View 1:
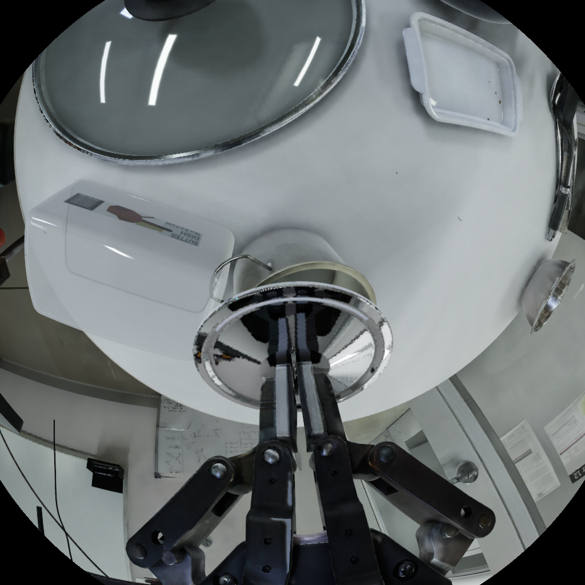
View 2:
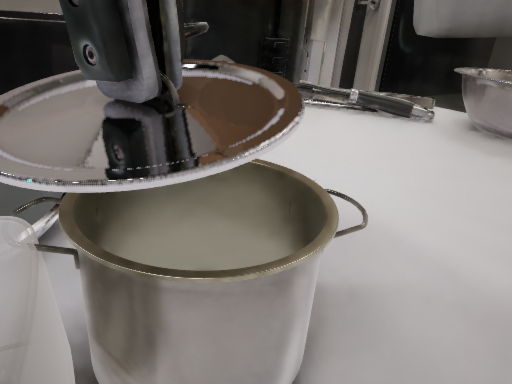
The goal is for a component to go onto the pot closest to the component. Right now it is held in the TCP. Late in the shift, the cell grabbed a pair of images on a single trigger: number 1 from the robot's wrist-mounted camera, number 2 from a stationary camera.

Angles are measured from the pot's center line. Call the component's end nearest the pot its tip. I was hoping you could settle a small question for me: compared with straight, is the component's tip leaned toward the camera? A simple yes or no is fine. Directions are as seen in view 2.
No

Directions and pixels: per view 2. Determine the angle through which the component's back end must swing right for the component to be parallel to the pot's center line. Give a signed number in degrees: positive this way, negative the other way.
7

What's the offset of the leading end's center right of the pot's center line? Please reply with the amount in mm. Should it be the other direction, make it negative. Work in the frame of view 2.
-19.7

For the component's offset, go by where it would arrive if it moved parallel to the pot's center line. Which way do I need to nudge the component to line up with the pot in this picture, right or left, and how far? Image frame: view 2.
Right, 19.7 mm

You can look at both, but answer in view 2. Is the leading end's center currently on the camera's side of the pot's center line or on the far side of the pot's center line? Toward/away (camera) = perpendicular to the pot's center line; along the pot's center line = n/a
Camera's side

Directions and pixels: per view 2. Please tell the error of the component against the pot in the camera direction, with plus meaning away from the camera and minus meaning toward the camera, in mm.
-3.2 mm
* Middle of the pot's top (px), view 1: (307, 331)
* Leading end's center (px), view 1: (294, 364)
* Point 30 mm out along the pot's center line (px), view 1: (322, 367)
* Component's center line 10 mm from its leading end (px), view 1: (295, 381)
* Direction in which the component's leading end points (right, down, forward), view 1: [-0.06, -0.59, 0.81]
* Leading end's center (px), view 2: (146, 109)
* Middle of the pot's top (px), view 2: (205, 196)
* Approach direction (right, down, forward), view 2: [-0.08, 0.91, 0.42]
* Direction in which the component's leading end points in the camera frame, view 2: [0.02, 0.84, 0.54]
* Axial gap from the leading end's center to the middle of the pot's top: 32.5 mm
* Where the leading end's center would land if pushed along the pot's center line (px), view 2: (149, 200)
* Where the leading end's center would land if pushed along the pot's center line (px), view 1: (281, 322)

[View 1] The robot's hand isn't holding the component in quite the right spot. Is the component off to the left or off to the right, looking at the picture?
It's off to the left.

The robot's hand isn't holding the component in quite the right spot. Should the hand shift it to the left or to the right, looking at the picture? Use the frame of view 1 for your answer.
It should shift it to the right.
